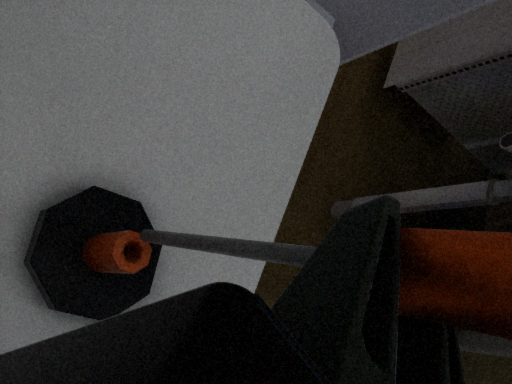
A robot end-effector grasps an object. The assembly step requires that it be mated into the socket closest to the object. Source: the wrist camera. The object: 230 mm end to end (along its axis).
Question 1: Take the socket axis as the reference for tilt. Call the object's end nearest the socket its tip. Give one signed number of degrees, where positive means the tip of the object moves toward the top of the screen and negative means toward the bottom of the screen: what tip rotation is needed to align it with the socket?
-4.7
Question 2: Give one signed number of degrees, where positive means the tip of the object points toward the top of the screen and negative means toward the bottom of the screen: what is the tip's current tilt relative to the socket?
4.7
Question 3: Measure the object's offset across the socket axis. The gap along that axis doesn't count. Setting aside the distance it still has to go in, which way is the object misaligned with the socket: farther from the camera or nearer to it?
Farther
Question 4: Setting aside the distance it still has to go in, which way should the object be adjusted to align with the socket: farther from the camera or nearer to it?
Nearer
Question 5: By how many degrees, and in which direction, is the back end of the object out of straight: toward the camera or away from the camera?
5.6°, toward the camera
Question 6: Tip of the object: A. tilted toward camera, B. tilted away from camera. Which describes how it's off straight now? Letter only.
B
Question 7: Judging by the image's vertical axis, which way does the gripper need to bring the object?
Down
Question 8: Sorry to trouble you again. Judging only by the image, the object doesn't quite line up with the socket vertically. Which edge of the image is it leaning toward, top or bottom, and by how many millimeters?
Top, 8 mm
